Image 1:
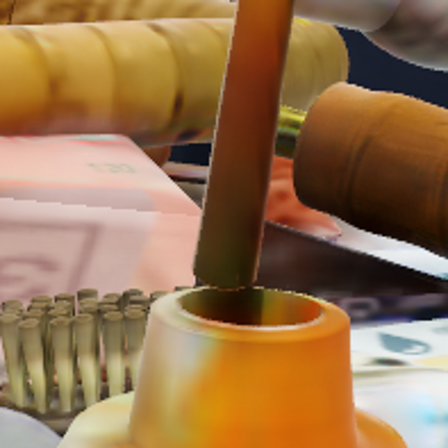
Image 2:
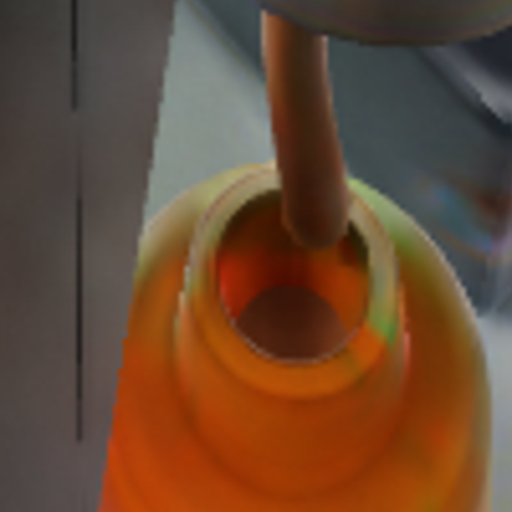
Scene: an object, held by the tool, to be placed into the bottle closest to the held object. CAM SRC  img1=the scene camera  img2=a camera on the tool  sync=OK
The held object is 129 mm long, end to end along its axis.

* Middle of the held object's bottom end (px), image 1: (221, 282)
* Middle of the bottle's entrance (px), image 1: (251, 306)
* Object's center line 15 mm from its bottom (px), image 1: (251, 148)
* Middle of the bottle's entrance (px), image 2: (293, 273)
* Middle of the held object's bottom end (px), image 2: (315, 212)
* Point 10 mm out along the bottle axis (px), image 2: (295, 216)
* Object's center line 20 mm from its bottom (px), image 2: (323, 132)
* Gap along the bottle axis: 0.12 cm
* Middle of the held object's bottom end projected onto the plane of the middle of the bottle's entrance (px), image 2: (315, 219)
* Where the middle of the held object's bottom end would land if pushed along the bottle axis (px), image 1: (220, 293)

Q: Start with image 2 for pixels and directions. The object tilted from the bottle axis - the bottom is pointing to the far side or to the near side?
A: Far side

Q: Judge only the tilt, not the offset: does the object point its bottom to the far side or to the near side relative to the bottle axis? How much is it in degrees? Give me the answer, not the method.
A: 9° to the far side

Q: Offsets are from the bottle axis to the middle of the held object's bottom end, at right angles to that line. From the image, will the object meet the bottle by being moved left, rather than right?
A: Yes

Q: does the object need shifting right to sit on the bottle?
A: no

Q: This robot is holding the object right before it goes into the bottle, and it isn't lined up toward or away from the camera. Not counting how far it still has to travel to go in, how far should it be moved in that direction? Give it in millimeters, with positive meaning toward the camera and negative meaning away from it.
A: +5.0 mm

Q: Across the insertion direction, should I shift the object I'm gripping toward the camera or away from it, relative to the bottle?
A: I should shift it toward the camera.

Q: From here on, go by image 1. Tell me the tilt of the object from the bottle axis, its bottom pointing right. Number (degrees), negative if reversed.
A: -8
